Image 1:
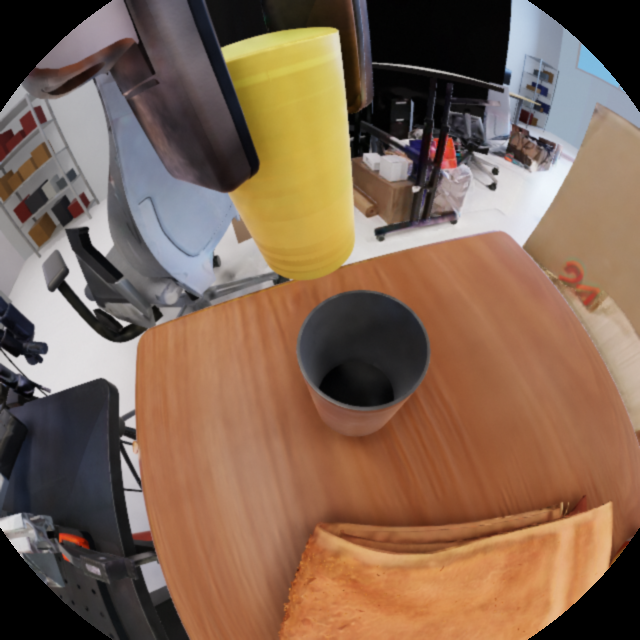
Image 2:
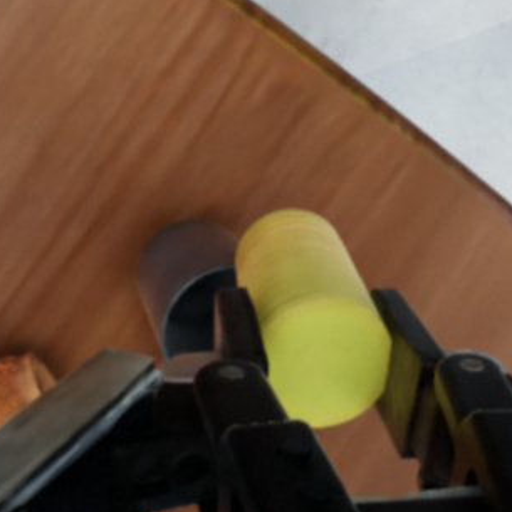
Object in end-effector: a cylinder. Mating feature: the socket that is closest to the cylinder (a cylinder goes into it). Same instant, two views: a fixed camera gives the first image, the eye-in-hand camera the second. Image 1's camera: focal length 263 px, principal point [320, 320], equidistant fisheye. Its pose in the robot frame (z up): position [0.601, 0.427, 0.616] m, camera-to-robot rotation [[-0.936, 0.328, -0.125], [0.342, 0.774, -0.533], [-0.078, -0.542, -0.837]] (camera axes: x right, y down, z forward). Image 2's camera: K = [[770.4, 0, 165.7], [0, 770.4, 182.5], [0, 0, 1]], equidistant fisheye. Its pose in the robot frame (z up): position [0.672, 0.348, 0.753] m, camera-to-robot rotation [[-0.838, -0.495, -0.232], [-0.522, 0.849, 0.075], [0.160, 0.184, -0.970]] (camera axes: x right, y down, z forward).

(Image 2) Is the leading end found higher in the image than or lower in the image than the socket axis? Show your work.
Leading end at [289, 260], socket at [231, 333]
Gap along the axis ≈ 21.4 mm
Pushed straight in, it lands at [267, 240]
Its miss has a component of 90.9 px toward the top of the picture
Scale that way ≈ 3.16 px/mm
Offset = 90.9 / 3.16 = 28.8 mm
So: higher
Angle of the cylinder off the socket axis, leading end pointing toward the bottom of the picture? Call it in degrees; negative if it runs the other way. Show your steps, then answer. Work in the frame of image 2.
Leading end at [289, 260]
50 mm back along its center line: [316, 345]
If it were straight, that would be at [362, 326]
The difference has a component of 17.6 px toward the bottom of the picture
At about 4.39 px/mm, that's 17.6 / 4.39 = 4.0 mm
Its rear end leans asin(4.0 / 50) = 5° that way, so its leading end points toward the top of the picture
So: -5
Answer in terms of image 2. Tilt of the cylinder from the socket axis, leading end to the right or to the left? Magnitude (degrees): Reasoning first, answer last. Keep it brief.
Leading end at [289, 260]
50 mm back along its center line: [316, 345]
If it were straight, that would be at [362, 326]
The difference has a component of 43.1 px to the left
At about 4.4 px/mm, that's 43.1 / 4.4 = 9.8 mm
Its rear end leans asin(9.8 / 50) = 11° that way, so its leading end points to the right
So: 11° right
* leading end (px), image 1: [307, 240]
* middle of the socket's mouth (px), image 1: [364, 343]
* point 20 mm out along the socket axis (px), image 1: [369, 306]
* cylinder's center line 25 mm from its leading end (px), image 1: [290, 179]
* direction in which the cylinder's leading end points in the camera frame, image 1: [0.13, 0.36, 0.92]
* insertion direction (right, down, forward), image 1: [0.08, 0.54, 0.84]
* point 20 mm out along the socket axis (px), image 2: [249, 359]
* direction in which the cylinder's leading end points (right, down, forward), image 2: [0.04, -0.26, 0.96]
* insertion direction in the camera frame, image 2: [-0.16, -0.18, 0.97]
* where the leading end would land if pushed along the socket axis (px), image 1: [314, 284]
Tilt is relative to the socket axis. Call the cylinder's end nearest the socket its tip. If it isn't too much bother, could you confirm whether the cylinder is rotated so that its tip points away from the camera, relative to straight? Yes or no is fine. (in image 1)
Yes
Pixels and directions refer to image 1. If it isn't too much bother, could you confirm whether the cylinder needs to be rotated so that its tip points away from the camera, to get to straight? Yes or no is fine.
No
